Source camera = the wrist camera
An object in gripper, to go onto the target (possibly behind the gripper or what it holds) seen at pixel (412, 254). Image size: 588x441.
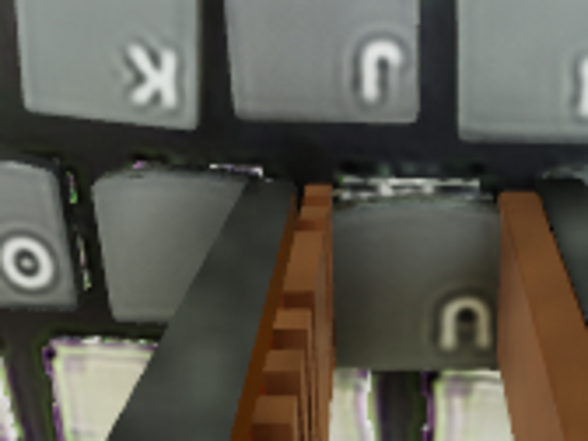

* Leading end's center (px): [415, 278]
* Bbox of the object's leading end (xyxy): [322, 192, 512, 357]
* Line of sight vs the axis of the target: 31°
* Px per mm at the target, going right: 11.5
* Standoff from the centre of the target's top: 3.7 mm
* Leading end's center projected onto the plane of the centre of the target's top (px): [419, 255]
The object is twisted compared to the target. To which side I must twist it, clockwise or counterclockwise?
Counterclockwise
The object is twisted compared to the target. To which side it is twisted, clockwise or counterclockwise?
Clockwise
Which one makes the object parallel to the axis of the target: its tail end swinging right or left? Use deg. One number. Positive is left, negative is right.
7
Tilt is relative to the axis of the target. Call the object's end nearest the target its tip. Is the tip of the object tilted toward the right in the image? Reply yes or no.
no
